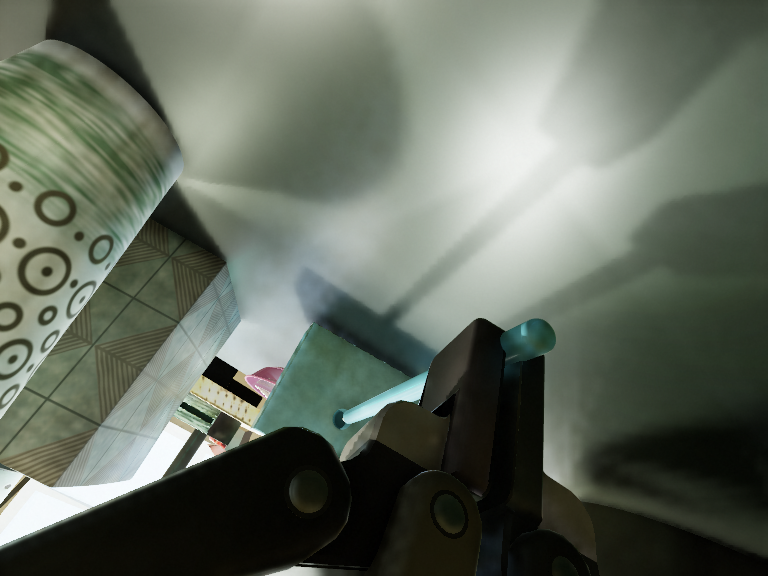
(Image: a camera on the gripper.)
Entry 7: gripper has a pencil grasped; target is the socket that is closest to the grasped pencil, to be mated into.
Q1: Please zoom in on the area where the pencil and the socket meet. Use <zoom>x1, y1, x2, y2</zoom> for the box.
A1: <zoom>300, 370, 400, 470</zoom>
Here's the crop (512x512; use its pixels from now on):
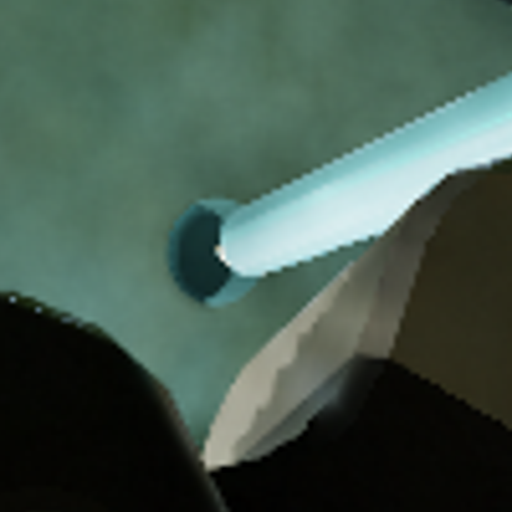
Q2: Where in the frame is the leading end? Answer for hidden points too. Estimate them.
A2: [223, 253]
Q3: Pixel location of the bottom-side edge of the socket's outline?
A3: [215, 305]
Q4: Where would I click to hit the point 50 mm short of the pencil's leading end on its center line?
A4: [344, 201]
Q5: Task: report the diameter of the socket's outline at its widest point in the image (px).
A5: 107 px
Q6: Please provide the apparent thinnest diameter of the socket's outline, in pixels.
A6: 99 px
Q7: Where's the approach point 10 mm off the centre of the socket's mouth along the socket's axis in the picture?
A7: [240, 247]
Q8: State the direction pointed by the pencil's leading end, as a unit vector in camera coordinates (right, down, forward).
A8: [-0.30, 0.37, 0.88]
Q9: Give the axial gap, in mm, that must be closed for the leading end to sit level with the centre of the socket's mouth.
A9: Unclear when looking along the axis: probably 0 to 18 mm. A side view would help.
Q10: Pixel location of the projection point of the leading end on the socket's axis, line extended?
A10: [219, 250]
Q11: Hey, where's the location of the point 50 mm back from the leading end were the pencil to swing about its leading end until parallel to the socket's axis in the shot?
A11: [369, 235]
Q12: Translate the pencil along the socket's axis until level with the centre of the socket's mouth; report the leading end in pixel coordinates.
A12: [220, 253]
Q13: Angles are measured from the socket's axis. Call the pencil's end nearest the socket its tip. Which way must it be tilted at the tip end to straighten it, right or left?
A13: left
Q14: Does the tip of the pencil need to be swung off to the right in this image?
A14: No.
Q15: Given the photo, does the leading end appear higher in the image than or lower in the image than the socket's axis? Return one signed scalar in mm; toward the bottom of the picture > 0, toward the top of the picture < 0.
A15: 0.2
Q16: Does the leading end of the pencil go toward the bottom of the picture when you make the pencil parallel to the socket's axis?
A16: No
